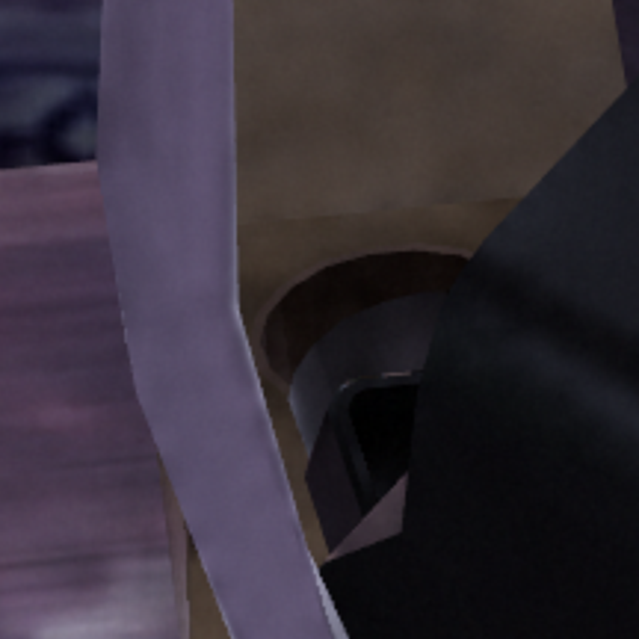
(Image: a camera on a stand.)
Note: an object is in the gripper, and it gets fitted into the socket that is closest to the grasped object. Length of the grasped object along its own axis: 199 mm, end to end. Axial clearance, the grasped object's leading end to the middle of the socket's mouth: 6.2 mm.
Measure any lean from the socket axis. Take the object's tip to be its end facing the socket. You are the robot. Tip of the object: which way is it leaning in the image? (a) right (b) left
b
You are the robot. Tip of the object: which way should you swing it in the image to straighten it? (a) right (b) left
a
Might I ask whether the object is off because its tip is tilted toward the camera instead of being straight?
No
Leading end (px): (405, 370)
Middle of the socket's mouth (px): (392, 328)
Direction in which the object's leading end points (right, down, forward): [-0.25, -0.74, 0.62]
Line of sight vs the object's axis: 53°
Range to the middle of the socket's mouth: 87.3 cm
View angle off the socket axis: 54°
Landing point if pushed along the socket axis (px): (398, 318)
